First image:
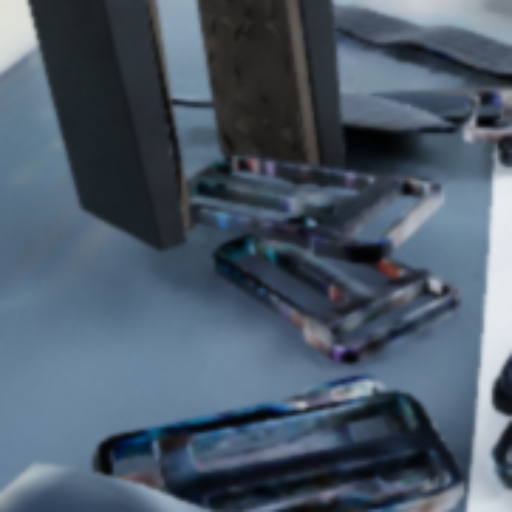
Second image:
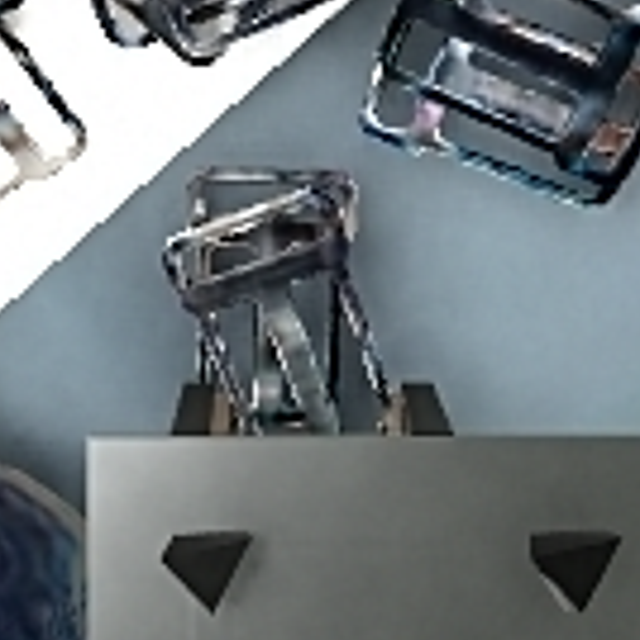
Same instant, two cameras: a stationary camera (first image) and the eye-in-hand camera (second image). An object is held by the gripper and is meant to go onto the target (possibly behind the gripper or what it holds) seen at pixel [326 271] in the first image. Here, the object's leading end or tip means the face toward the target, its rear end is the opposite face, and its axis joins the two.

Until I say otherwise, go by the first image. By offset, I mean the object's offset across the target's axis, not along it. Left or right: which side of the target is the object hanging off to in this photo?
left
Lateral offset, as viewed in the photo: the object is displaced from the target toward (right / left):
Left
